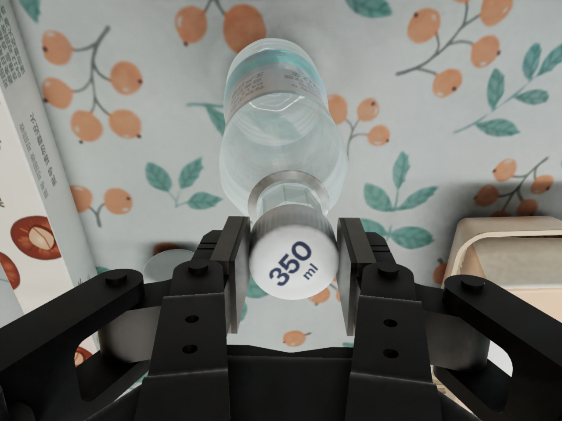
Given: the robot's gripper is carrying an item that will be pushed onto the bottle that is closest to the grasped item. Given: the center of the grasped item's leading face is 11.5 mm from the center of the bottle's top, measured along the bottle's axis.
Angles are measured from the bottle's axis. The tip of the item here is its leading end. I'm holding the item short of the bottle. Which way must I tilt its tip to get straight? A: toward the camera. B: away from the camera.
A

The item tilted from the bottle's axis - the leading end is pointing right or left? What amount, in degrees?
0.6 deg right

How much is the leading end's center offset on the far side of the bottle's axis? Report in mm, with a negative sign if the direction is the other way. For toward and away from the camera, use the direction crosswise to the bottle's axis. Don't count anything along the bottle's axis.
-2.6

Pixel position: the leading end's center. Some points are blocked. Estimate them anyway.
(292,241)

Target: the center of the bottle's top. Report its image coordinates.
(291,228)

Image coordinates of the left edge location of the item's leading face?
(249,246)

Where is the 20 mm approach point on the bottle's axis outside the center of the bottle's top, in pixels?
(295,263)

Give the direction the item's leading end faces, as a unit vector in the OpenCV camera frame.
[-0.03, -0.46, 0.89]

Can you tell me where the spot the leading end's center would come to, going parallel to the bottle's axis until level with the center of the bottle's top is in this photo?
(289,222)

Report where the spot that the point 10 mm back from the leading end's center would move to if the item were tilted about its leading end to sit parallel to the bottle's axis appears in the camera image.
(294,260)

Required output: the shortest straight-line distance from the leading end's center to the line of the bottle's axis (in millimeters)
2.7
